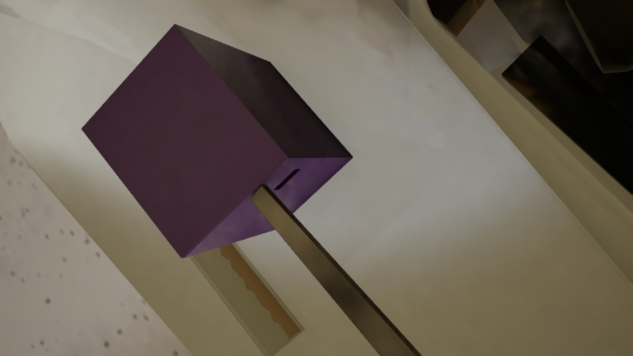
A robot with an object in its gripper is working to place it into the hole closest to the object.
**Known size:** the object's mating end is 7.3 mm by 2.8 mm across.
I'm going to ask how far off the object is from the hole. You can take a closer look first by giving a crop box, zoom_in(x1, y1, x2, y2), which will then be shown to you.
zoom_in(160, 120, 320, 280)
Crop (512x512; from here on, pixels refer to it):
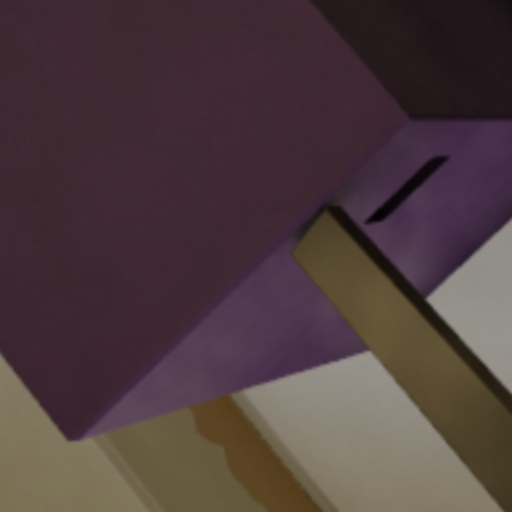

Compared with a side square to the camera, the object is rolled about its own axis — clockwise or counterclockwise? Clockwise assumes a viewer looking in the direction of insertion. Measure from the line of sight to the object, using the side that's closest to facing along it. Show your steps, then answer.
Across its leading end, its midline runs from [296, 253] to [333, 205]
Square to the camera, that would run from [289, 251] to [340, 208]
So it's rolled about 26° counterclockwise
=> Counterclockwise

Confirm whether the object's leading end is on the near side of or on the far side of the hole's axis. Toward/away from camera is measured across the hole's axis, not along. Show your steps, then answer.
Leading end at [315, 229], hole at [407, 189]
Gap along the axis ≈ 0.8 mm
Pushed straight in, it lands at [309, 223]
Its miss has a component of 36.3 px to the near side
Scale that way ≈ 2.29 px/mm
Offset = 36.3 / 2.29 = 15.9 mm
=> Near side

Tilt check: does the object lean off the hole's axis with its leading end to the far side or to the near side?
Far side

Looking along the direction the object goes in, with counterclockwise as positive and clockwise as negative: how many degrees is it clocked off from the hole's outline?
7°

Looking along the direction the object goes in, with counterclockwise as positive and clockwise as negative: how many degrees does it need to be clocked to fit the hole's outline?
-7°
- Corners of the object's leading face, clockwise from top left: [325, 205], [342, 205], [305, 253], [287, 254]
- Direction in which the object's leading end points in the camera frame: [-0.64, -0.69, 0.35]
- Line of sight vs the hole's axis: 78°
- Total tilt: 11°
